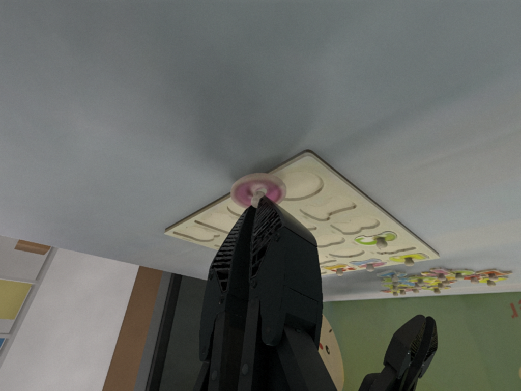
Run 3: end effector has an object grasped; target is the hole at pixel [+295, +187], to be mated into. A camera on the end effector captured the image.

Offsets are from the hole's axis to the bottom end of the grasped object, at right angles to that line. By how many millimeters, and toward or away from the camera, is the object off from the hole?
6 mm toward the camera.

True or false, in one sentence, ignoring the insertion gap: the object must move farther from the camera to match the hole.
True, it must move farther from the camera.

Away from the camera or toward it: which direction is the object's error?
Toward the camera.

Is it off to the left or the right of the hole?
left

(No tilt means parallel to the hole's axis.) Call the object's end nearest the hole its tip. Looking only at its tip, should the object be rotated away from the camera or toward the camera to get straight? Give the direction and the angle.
Toward the camera, 7°

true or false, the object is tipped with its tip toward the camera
false
